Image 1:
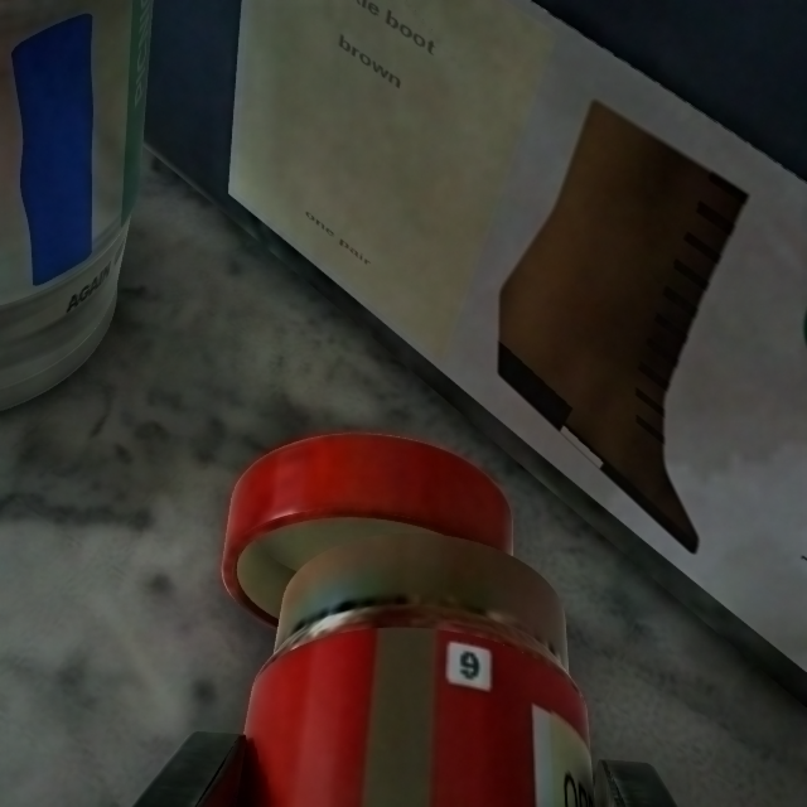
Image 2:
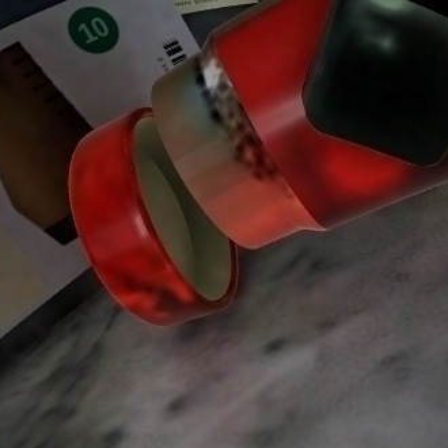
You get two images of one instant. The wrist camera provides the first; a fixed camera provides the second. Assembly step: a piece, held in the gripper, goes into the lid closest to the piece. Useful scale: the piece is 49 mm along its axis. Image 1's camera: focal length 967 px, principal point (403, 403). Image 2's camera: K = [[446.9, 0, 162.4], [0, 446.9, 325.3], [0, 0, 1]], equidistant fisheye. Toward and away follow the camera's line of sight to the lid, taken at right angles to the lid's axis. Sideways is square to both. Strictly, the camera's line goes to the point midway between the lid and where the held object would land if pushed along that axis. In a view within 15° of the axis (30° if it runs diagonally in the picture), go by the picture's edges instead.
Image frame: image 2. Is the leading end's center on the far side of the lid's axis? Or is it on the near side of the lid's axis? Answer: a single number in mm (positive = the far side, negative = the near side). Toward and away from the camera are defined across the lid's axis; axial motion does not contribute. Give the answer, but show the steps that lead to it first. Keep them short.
Image 2: leading end at (215, 158), lid at (192, 204)
Image 1: leading end at (422, 622), lid at (366, 590)
Let g be the gap along the axis, d the offset away from image 2's camera, and s the offset downward in image 2
s ≈ -6.8 mm
In image 2 it looks 8.1 mm out along the axis: 0.94 g + 0.35 d + 0.01 s = 8.1
In image 1 it looks 8.4 mm across the axis (right is positive): 0.92 d - 0.4 s = 8.4
Solving: g = 6.4 mm, d = 6.2 mm
Answer: 6.2

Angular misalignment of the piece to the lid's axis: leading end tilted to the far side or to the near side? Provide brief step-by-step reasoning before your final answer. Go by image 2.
If it were straight, the piece would be seen about 74° from end-on
It's seen about 71° from end-on
Its rear end leans 74 - 71 = 3° to the near side, so its leading end points to the far side
Answer: Far side

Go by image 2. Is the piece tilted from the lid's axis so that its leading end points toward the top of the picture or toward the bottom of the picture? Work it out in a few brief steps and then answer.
Leading end at (215, 158)
20 mm back along its center line: (301, 114)
If it were straight, that would be at (306, 123)
The difference has a component of 10.6 px toward the top of the picture
At about 5.14 px/mm, that's 10.6 / 5.14 = 2.1 mm
Its rear end leans asin(2.1 / 20) = 6° that way, so its leading end points toward the bottom of the picture
Answer: Down
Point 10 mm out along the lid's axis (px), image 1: (361, 652)
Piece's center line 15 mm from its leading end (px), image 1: (417, 719)
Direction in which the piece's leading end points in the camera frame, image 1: [0.06, -0.69, 0.72]
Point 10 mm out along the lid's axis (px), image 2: (237, 186)
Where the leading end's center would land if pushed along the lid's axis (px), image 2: (188, 170)
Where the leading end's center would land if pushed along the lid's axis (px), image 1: (424, 582)

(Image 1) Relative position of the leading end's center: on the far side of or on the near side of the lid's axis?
Near side

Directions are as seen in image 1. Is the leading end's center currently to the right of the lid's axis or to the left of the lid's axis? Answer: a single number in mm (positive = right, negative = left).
8.5
